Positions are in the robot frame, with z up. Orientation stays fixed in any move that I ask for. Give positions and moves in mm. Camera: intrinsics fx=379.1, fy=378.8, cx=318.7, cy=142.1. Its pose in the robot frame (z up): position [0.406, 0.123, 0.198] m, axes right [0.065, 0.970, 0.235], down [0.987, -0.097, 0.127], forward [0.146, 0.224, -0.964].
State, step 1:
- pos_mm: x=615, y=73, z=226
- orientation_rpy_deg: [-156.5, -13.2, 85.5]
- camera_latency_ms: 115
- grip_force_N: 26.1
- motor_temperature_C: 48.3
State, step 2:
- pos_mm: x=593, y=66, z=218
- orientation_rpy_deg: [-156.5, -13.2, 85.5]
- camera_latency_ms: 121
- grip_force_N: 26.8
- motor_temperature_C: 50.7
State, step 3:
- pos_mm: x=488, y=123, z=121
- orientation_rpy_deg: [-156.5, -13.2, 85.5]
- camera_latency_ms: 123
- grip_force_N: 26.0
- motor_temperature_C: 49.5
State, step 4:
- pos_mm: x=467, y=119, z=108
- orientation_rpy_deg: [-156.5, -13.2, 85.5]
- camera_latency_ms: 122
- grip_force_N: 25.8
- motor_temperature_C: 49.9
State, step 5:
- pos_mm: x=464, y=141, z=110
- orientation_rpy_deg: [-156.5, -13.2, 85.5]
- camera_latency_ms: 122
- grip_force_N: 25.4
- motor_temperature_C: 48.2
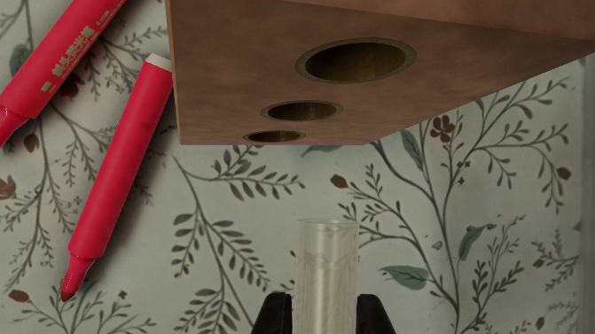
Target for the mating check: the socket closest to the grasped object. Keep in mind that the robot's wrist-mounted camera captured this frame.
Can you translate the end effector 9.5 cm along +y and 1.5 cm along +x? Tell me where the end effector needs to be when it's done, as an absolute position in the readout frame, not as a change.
x=479, y=236, z=110
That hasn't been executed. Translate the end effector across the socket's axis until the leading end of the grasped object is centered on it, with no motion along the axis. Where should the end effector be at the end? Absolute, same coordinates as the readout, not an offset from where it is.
x=465, y=137, z=106
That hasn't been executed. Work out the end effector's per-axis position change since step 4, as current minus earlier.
x=-3, y=22, z=2
